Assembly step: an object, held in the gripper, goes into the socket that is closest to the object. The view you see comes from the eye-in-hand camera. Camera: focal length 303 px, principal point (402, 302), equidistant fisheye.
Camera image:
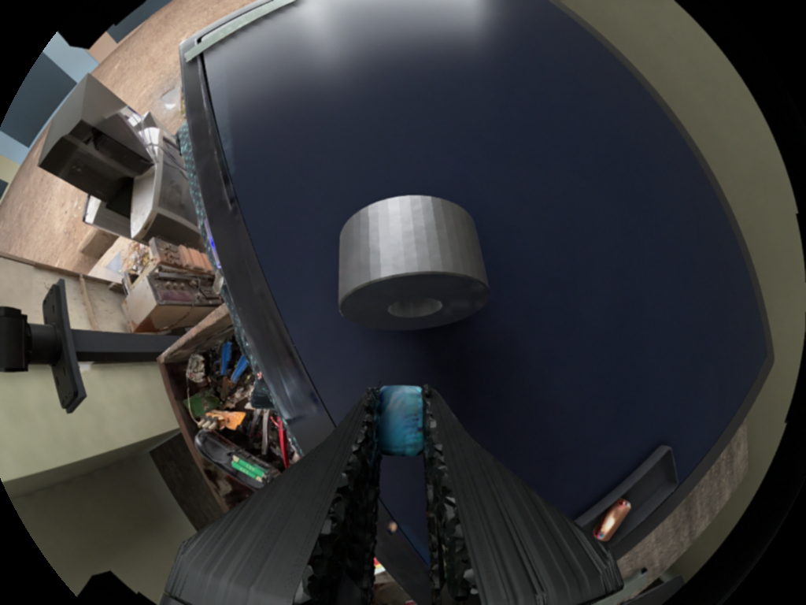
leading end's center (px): (401, 387)
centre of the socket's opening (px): (415, 308)
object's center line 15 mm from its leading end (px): (401, 433)
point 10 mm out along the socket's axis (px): (417, 333)
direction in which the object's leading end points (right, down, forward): [0.01, -0.93, 0.37]
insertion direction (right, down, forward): [-0.08, -0.93, 0.37]
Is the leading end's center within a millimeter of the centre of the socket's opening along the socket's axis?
no
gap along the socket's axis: 30 mm
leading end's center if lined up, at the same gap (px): (422, 387)
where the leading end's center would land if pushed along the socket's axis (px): (395, 302)
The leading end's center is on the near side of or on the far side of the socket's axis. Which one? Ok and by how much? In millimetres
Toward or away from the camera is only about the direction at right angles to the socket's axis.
8 mm to the near side
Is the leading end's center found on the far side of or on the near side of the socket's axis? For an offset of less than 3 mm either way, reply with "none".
near side
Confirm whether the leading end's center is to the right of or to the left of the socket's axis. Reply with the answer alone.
left
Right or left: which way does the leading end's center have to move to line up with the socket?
right
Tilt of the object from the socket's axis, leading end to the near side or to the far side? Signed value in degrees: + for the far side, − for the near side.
0
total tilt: 5°
